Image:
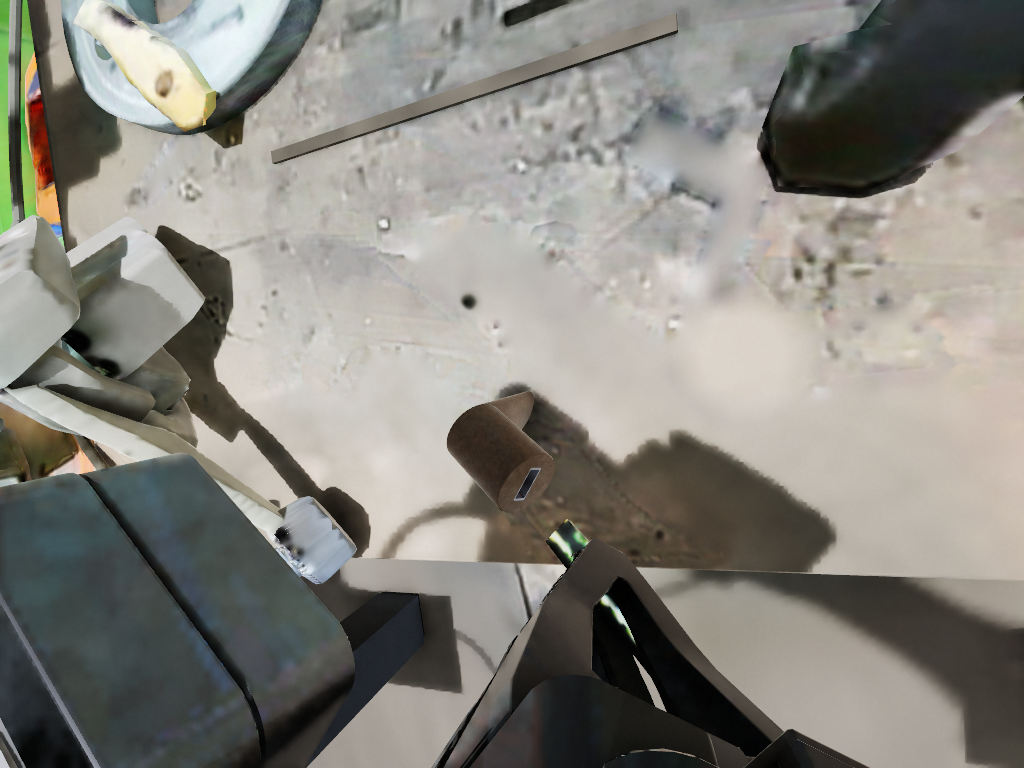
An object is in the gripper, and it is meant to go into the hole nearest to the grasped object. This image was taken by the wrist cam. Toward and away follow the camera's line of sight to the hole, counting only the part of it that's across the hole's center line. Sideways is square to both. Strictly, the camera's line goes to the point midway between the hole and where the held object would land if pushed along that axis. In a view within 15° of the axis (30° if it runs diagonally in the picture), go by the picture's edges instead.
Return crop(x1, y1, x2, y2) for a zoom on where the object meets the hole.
crop(490, 440, 610, 560)
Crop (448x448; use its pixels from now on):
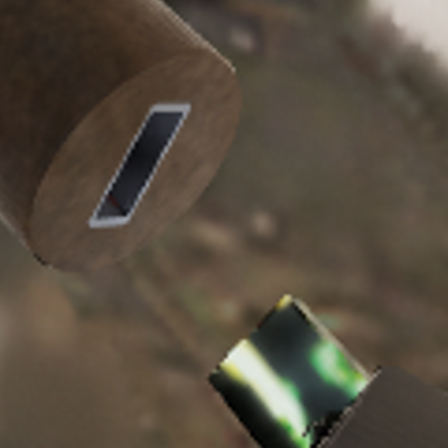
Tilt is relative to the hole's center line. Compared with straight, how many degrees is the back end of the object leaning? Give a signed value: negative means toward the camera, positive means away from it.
+6°
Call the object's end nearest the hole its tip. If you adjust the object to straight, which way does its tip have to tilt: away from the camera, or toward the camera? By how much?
Away from the camera, 6 degrees
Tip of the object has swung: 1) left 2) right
2
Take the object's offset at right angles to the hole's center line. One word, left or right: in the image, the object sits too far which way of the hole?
left
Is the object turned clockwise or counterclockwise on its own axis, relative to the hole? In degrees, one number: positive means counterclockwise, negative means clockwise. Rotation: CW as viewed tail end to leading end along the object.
-20
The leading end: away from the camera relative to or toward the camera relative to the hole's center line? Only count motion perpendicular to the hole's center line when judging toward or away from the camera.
away
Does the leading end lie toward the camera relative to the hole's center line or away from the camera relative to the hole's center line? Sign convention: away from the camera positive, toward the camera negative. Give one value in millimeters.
1.6
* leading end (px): (253, 338)
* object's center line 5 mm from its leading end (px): (293, 385)
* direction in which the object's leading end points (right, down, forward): [-0.59, -0.58, 0.56]
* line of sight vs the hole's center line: 60 degrees
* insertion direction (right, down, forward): [-0.60, -0.49, 0.64]
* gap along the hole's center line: 17.8 mm
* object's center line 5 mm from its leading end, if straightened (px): (294, 381)
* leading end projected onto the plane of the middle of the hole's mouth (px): (119, 200)
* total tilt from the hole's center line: 7 degrees
